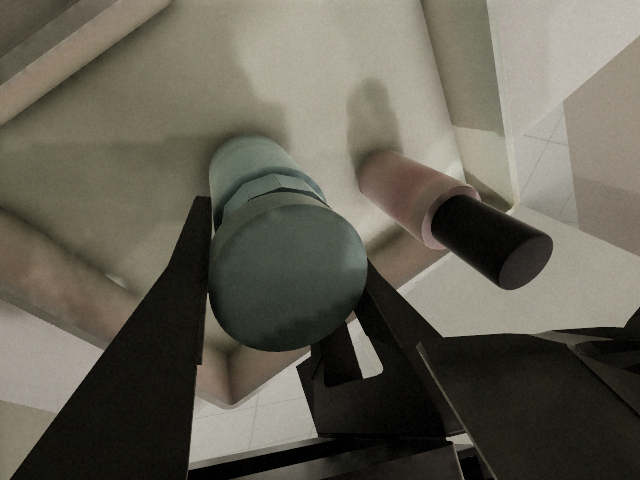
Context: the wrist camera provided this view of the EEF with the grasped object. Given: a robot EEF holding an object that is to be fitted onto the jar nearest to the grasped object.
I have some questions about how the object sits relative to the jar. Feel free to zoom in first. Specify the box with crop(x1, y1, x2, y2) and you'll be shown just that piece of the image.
crop(180, 130, 380, 330)
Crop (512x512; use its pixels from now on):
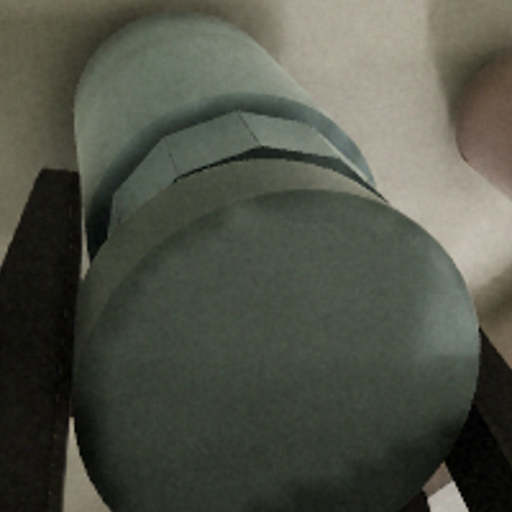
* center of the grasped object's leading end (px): (259, 333)
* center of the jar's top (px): (266, 289)
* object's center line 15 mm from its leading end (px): (296, 395)
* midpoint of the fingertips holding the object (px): (223, 212)
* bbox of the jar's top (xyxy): [112, 148, 404, 407]
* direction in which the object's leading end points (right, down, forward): [-0.36, -0.35, 0.86]
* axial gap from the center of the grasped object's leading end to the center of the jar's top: 4.8 mm
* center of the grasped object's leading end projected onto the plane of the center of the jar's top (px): (250, 312)

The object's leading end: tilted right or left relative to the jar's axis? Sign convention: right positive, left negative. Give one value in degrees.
-4.2

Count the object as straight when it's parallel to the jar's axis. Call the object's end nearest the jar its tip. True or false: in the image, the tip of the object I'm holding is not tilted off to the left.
False

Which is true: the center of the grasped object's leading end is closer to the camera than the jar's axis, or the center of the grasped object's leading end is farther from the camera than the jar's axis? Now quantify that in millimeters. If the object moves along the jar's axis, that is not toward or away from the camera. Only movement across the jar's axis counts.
farther, 2.1 mm

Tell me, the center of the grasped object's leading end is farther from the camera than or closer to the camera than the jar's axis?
farther

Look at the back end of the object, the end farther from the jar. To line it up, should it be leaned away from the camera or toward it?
Away

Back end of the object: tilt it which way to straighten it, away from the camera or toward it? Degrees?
Away from the camera, 7.1°
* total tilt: 8.2 degrees
